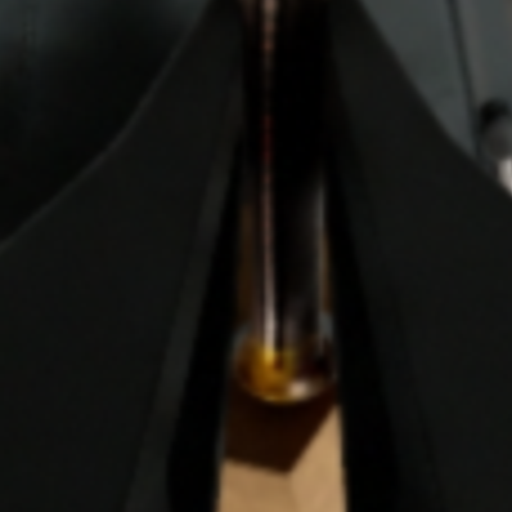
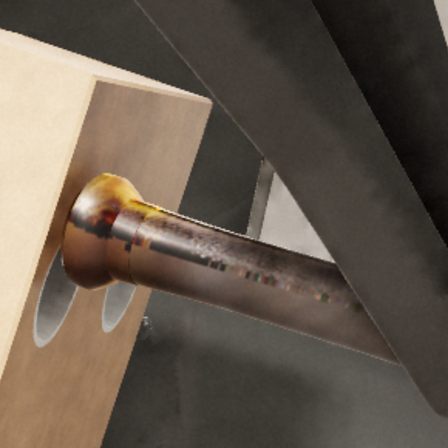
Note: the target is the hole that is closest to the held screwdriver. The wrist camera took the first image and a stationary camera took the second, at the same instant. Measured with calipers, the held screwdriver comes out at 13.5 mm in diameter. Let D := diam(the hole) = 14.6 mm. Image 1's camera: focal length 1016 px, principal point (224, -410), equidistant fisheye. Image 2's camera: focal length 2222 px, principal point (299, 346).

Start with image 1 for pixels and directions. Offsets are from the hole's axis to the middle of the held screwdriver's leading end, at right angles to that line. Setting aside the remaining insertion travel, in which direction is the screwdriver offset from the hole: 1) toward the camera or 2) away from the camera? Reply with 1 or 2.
1
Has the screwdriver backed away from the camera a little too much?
No
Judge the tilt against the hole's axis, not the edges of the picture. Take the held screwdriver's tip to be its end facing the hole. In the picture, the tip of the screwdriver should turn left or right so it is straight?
right
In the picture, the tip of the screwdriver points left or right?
left
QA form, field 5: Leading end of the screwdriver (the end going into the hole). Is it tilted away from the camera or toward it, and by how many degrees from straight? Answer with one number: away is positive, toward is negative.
10°
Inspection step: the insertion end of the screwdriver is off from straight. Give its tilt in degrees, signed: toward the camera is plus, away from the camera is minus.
-10°
